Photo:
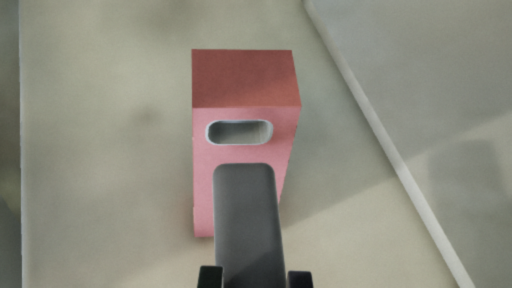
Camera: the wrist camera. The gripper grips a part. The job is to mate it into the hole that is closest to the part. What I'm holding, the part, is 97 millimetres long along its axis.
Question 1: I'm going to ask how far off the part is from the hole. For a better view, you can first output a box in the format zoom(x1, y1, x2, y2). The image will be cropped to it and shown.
zoom(160, 28, 420, 288)
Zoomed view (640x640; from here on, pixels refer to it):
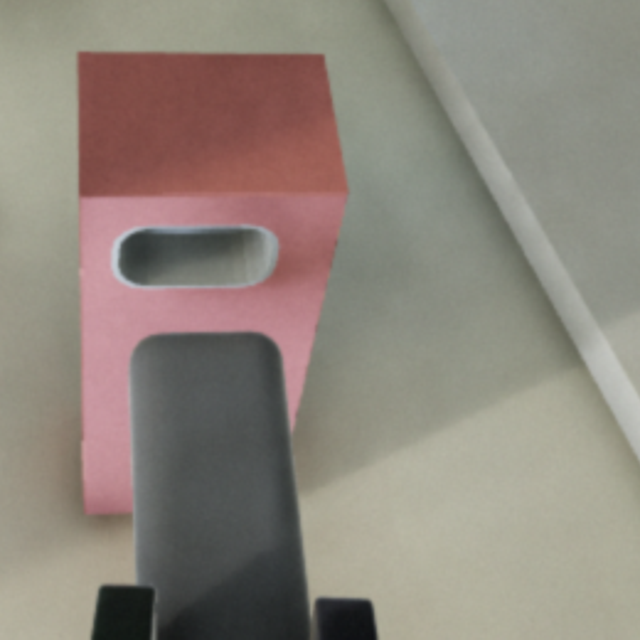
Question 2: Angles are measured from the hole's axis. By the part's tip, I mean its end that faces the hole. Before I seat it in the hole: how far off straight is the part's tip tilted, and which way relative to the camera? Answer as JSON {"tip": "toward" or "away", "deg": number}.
{"tip": "toward", "deg": 4}
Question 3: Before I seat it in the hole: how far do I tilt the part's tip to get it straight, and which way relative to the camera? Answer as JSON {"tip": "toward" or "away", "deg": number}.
{"tip": "away", "deg": 4}
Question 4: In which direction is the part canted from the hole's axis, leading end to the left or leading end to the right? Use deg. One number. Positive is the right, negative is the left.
0
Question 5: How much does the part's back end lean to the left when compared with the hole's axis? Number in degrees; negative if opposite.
0
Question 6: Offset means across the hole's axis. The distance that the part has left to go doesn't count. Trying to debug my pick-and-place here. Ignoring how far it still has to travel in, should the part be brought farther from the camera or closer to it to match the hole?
Closer
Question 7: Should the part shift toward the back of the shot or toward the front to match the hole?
Toward the front
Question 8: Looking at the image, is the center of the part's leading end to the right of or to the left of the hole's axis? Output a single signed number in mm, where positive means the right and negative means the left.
0.2
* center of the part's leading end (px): (203, 342)
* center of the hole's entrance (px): (195, 257)
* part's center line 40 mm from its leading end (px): (221, 586)
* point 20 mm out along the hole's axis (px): (203, 359)
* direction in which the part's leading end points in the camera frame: [-0.08, -0.84, 0.54]
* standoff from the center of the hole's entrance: 14.7 mm
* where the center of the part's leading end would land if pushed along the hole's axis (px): (197, 269)
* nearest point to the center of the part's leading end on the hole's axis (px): (201, 331)
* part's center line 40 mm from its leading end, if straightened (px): (223, 578)
